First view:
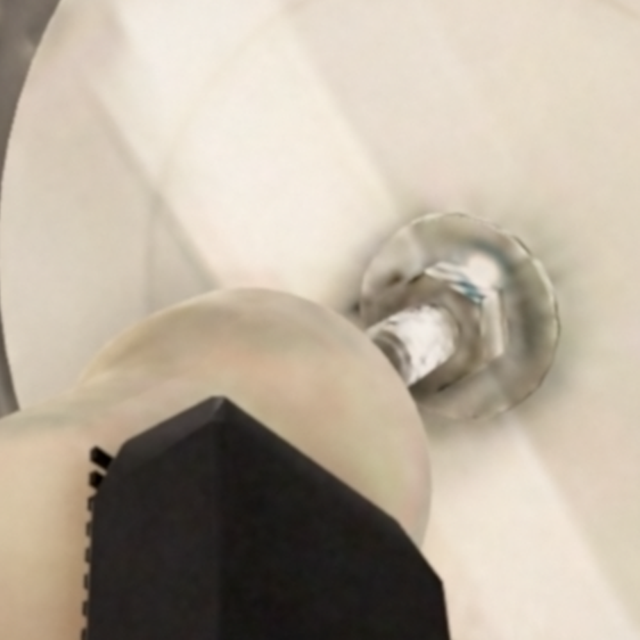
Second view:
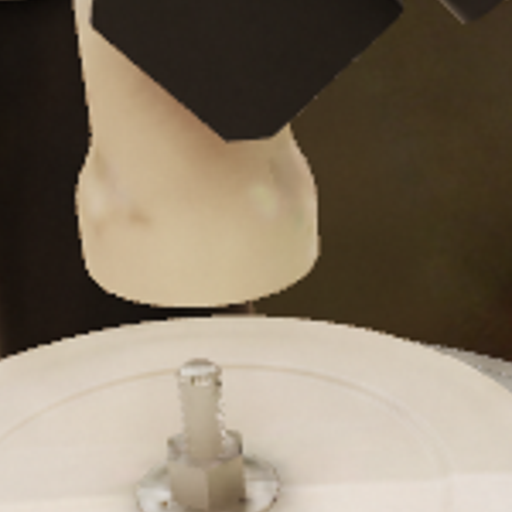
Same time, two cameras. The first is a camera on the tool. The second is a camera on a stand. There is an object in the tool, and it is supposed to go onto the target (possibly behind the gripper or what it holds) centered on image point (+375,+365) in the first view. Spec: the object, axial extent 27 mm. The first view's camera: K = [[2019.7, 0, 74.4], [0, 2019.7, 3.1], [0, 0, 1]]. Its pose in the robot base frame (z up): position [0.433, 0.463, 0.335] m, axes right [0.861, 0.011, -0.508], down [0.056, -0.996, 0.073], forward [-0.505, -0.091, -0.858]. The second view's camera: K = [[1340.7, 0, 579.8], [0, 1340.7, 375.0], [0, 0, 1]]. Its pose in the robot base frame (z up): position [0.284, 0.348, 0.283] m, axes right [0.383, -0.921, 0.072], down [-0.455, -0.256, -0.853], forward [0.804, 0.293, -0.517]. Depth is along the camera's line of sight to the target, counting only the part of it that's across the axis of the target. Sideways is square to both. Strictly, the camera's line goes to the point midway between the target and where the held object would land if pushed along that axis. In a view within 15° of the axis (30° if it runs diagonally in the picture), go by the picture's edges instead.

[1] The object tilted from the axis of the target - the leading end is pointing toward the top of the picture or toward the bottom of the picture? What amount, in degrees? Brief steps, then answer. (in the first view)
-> Leading end at (268, 460)
20 mm back along its center line: (110, 552)
If it were straight, that would be at (110, 559)
The difference has a component of 5.5 px toward the top of the picture
At about 19.06 px/mm, that's 5.5 / 19.06 = 0.3 mm
Its rear end leans asin(0.3 / 20) = 1° that way, so its leading end points toward the bottom of the picture
So: Down, 1 deg

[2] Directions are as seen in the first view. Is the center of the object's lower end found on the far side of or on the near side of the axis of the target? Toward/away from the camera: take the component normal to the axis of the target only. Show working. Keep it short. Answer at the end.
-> The first view: leading end at (268, 460), target at (375, 365)
The second view: leading end at (204, 256), target at (198, 367)
Let g be the gap along the axis, d the offset away from the first view's camera, and s the offset downward in the first view
s ≈ 1.6 mm
In the first view it looks 8.8 mm out along the axis: 0.44 g + 0.9 d - 0.01 s = 8.8
In the second view it looks 10.7 mm out along the axis: 0.86 g - 0.51 d - 0.02 s = 10.7
Solving: g = 14.2 mm, d = 2.9 mm
So: Far side

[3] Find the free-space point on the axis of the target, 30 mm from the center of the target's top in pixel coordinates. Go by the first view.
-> (169, 488)

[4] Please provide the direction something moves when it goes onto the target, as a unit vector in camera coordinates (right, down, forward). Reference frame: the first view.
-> [0.51, -0.07, 0.86]

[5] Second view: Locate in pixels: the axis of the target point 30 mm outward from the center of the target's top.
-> (174, 92)

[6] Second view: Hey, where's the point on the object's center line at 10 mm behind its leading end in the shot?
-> (195, 161)

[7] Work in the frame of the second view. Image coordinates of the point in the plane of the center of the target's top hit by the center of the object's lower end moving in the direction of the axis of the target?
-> (214, 380)

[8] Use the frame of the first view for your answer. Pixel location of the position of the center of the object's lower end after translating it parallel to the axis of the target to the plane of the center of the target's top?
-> (356, 404)
